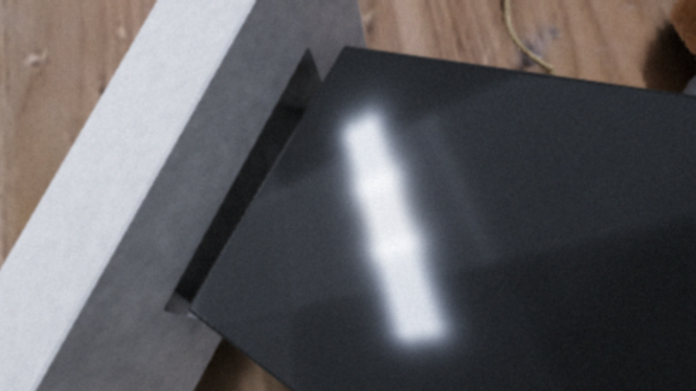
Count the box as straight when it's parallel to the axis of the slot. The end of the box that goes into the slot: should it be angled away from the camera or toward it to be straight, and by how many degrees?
Away from the camera, 8°

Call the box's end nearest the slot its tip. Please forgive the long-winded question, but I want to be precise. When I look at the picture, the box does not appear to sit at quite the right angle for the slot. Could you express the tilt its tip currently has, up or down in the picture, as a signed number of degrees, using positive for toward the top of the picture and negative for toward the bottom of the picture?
+6°

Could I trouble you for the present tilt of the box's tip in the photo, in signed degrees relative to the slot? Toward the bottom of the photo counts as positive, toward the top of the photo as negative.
-6°

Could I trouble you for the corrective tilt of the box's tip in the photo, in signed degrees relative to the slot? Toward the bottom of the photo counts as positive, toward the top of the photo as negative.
+6°

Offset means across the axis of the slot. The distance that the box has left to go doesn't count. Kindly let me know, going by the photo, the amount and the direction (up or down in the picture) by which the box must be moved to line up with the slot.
Down, 2.3 mm

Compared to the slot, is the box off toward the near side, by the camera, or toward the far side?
Toward the near side, 1.4 mm.

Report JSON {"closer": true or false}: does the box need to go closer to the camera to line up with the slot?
{"closer": false}
